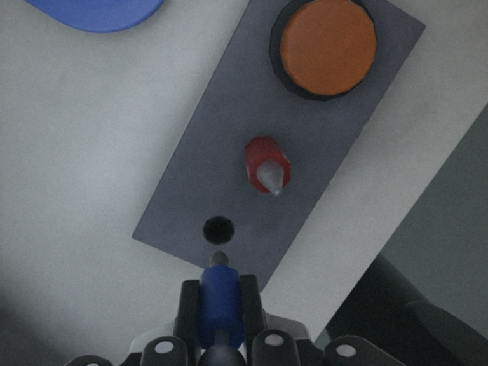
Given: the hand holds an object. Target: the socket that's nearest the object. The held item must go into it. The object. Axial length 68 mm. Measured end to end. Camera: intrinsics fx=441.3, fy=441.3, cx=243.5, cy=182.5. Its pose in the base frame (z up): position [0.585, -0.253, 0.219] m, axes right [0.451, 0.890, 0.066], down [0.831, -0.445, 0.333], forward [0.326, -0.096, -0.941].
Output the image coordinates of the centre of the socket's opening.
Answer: (218, 230)

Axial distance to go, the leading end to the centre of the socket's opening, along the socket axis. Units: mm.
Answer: 23.7 mm

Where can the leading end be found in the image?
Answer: (219, 255)

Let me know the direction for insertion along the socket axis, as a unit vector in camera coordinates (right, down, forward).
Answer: [-0.07, -0.33, 0.94]

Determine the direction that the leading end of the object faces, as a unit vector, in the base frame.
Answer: [-0.08, 0.05, -1.00]

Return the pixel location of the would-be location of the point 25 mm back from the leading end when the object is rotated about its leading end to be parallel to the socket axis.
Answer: (220, 288)

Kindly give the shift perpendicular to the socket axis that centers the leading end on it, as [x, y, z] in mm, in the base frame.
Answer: [-0.1, 0.1, 0.0]

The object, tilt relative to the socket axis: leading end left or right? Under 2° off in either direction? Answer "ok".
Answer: ok

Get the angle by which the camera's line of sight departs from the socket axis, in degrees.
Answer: 26

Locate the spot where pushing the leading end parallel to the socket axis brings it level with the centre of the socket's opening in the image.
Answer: (218, 230)

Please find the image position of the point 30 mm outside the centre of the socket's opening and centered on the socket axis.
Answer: (219, 262)

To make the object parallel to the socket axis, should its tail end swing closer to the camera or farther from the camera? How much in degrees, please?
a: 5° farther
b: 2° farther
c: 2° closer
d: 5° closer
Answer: d

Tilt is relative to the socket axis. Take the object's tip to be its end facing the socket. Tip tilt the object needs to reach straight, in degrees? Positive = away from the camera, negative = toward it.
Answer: +5°

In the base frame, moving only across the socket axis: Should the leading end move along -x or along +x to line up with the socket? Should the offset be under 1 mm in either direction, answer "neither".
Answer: neither
